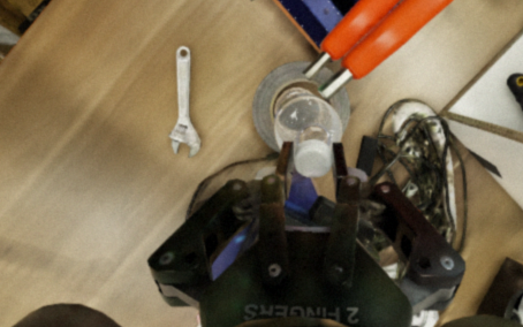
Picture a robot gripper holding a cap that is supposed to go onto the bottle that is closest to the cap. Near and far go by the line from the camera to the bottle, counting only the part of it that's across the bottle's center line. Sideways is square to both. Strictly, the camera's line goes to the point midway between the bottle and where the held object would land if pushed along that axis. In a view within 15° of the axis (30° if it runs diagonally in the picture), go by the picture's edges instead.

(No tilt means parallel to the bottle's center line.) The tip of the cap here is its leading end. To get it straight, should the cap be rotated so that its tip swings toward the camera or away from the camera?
Away from the camera

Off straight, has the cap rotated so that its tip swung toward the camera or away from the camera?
Toward the camera

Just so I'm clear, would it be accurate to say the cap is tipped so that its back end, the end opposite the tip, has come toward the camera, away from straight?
No

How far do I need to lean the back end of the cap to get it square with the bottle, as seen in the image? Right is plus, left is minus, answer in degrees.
15.6°

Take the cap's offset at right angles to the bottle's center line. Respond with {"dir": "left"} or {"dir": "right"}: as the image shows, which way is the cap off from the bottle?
{"dir": "left"}

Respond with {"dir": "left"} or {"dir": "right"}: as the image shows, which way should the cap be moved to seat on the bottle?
{"dir": "right"}

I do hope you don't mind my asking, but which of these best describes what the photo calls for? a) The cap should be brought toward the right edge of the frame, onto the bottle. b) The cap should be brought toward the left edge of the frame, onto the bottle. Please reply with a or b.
a
